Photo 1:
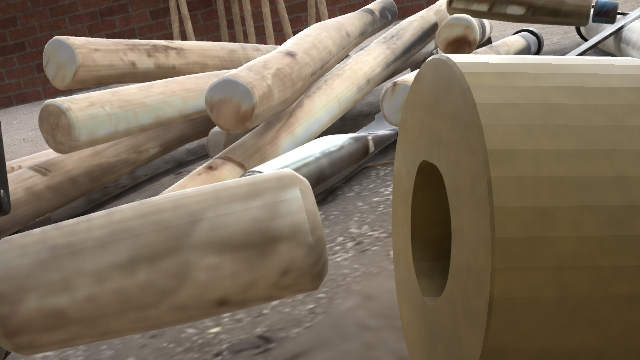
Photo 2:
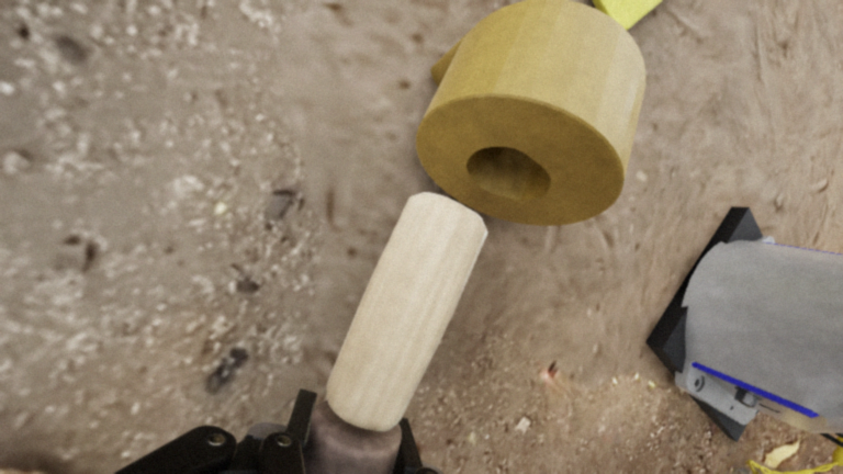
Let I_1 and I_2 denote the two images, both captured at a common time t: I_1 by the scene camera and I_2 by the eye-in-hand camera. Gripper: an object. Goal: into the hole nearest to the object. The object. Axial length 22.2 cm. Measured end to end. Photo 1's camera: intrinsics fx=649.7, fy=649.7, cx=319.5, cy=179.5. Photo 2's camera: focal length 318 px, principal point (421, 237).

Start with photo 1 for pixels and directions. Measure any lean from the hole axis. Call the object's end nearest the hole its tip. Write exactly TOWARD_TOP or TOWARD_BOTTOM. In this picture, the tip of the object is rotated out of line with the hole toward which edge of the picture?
TOWARD_TOP
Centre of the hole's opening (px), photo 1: (428, 230)
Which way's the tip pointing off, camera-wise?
Away from the camera.
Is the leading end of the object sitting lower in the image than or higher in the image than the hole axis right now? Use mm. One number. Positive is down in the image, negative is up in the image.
-2
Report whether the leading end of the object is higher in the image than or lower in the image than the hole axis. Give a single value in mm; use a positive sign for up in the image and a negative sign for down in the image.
2
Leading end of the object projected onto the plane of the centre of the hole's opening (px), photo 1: (410, 222)
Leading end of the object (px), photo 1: (317, 223)
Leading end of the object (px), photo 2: (449, 205)
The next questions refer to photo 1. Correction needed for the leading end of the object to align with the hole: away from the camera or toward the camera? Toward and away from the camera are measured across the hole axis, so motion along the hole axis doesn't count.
Toward
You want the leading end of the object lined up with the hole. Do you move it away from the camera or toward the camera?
Toward
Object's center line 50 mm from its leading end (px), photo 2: (406, 313)
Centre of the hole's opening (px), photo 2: (507, 175)
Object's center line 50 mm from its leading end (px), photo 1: (151, 265)
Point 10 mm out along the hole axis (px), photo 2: (500, 193)
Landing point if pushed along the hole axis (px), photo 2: (471, 153)
